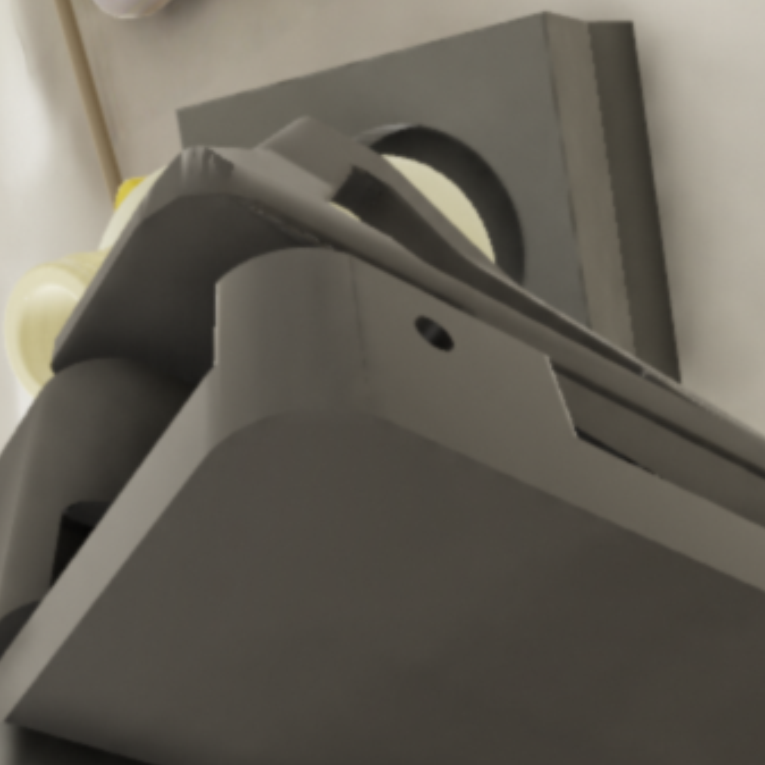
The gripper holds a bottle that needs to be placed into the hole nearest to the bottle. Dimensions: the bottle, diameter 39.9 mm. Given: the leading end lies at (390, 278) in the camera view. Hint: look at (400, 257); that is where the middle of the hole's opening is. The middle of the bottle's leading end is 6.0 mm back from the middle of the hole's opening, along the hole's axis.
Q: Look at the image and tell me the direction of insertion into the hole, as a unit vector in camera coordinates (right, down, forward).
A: [0.54, -0.14, 0.83]
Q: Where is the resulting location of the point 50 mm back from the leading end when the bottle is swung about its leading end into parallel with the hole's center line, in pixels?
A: (200, 321)
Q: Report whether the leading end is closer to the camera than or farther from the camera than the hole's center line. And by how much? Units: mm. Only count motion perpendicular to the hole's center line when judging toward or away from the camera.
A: closer, 1 mm
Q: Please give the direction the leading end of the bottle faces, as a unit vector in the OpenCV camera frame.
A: [0.55, -0.12, 0.82]
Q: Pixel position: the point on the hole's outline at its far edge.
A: (294, 280)
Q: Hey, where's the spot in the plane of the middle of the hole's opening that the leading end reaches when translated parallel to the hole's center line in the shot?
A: (407, 274)
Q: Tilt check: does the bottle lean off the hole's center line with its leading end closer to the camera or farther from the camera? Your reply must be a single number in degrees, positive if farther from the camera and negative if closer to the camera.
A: -1
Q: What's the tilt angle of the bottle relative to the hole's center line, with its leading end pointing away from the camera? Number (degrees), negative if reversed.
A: -1
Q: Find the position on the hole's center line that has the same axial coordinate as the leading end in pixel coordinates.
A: (383, 260)
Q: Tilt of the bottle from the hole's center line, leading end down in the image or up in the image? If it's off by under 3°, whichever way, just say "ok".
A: ok
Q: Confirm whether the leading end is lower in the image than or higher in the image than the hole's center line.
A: lower
